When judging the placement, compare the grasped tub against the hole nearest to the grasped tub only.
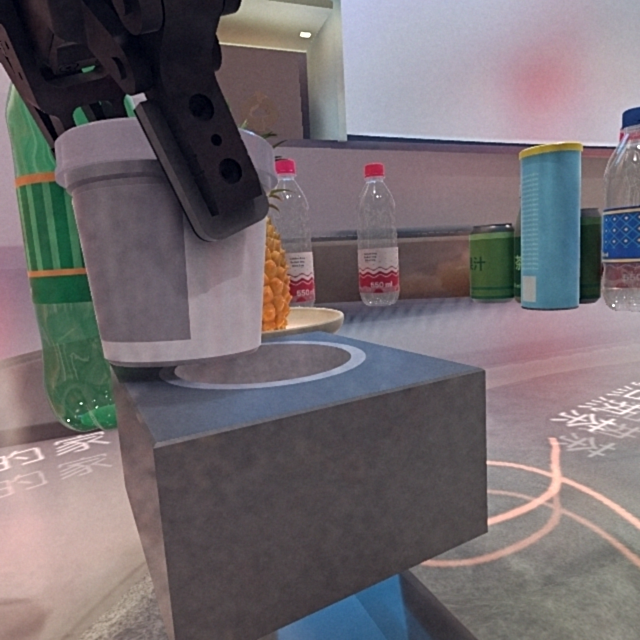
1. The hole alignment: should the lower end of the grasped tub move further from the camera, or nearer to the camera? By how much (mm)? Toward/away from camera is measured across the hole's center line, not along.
7 mm nearer

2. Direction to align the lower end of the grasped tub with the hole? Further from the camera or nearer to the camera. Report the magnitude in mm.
7 mm nearer

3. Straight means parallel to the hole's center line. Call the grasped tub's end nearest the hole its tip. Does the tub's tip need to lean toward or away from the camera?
It needs to lean away from the camera.

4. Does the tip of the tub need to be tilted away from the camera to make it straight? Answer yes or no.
yes

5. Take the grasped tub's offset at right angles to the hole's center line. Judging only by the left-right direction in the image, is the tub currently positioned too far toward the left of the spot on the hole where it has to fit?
Yes

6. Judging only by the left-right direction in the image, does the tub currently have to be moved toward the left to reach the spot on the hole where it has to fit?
No

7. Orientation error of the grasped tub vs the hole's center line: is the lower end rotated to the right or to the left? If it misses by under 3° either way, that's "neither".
neither
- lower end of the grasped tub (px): [186, 353]
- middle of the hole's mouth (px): [264, 360]
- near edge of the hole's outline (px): [275, 381]
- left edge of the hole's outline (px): [174, 369]
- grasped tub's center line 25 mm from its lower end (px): [181, 282]
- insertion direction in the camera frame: [0.06, 0.99, 0.13]
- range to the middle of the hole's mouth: 16.4 cm
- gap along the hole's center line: 4 mm
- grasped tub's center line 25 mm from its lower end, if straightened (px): [179, 282]
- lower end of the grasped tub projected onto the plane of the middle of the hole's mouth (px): [187, 363]
